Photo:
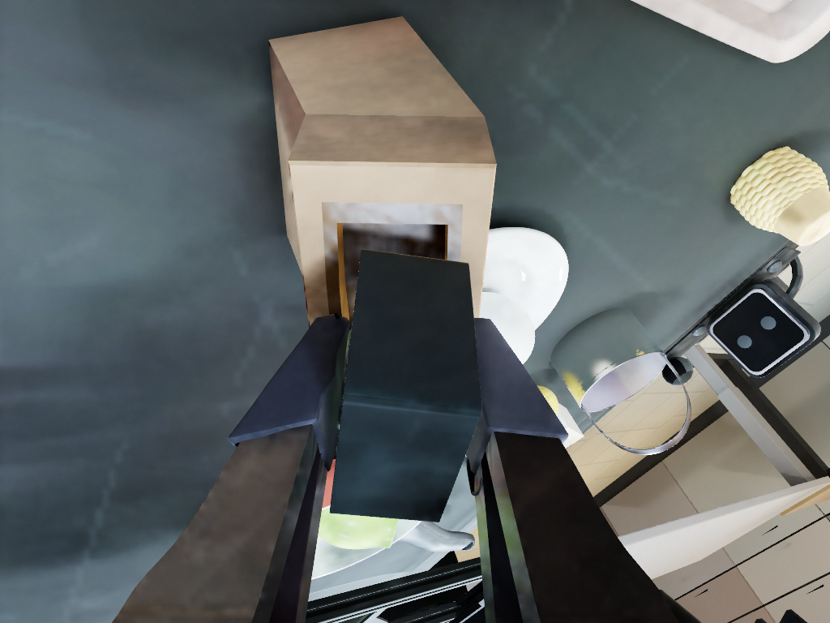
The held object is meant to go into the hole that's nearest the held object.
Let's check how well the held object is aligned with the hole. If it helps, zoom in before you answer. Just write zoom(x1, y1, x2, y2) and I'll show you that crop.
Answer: zoom(170, 150, 630, 610)
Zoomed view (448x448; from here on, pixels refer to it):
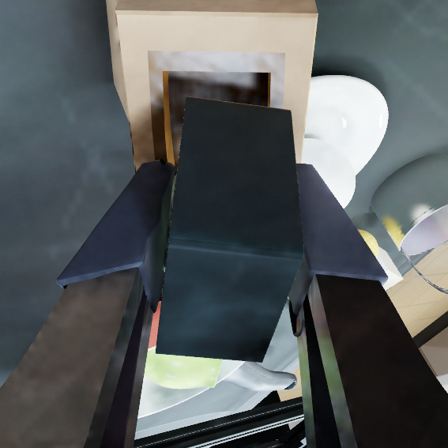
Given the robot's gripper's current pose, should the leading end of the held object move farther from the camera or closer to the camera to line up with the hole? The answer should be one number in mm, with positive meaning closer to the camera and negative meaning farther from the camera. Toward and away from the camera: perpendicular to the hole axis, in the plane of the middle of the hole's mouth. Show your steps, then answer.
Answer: Leading end at [226, 164], hole at [217, 145]
Gap along the axis ≈ 4.9 mm
Pushed straight in, it lands at [226, 150]
Its miss has a component of 5.4 px farther from the camera
Scale that way ≈ 3.47 px/mm
Offset = 5.4 / 3.47 = 1.6 mm
=> +1.6
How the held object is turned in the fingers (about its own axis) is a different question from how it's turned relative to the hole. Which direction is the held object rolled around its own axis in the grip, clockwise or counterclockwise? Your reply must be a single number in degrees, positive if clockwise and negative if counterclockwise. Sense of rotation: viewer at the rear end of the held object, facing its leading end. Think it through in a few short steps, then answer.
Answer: Across its leading end, its midline runs from [178, 158] to [272, 170]
Square in the fingers, that would run from [178, 162] to [273, 166]
So it's rolled about 7° clockwise
=> +7
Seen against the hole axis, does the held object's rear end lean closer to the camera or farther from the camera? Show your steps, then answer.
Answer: Leading end at [226, 164]
30 mm back along its center line: [222, 279]
If it were straight, that would be at [223, 271]
The difference has a component of 8.0 px farther from the camera
At about 3.56 px/mm, that's 8.0 / 3.56 = 2.2 mm
Its rear end leans asin(2.2 / 30) = 4° that way, so its leading end points closer to the camera
=> farther
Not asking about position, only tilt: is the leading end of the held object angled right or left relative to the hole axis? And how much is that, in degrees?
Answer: 0°
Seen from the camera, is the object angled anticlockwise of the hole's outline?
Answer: No
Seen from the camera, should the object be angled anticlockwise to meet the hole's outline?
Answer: Yes
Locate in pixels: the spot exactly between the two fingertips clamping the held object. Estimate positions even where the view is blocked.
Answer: [226, 204]
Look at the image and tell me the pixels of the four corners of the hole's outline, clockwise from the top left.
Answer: [159, 70], [273, 72], [264, 206], [170, 205]
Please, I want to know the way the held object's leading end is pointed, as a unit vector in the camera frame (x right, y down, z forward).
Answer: [0.01, -0.69, 0.73]
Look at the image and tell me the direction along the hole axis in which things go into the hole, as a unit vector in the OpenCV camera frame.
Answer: [0.00, -0.63, 0.77]
